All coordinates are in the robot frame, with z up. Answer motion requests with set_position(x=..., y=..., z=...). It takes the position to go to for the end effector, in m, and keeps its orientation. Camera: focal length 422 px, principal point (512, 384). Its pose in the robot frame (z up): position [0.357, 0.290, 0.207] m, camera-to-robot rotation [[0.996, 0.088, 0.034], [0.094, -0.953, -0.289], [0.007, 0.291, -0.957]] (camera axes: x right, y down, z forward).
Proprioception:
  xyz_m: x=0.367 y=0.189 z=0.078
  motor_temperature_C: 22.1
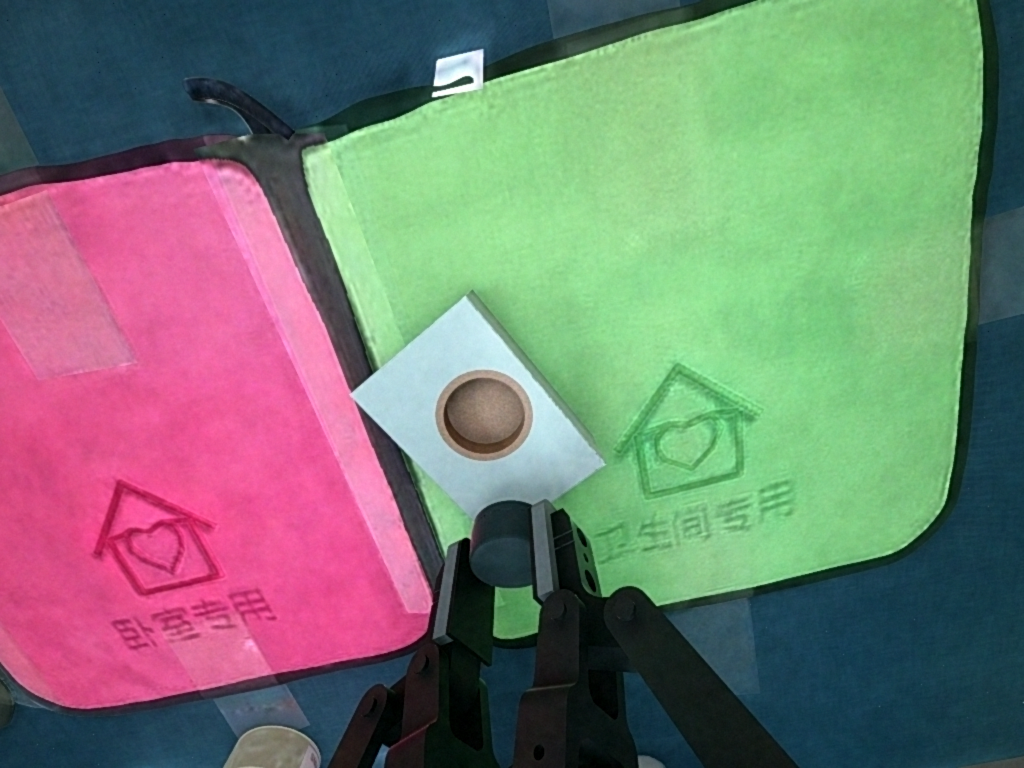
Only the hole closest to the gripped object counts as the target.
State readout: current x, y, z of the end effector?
x=0.367 y=0.189 z=0.078
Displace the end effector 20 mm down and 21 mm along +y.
set_position(x=0.367, y=0.210, z=0.058)
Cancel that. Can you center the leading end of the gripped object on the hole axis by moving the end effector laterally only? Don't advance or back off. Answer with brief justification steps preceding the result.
Now at x=0.367 y=0.189 z=0.078
Move by x=-0.015 y=0.032 z=0.000
x: 0.367 - 0.015 = 0.352
y: 0.189 + 0.032 = 0.221
z: 0.078 + 0.000 = 0.078
Answer: set_position(x=0.352, y=0.221, z=0.078)
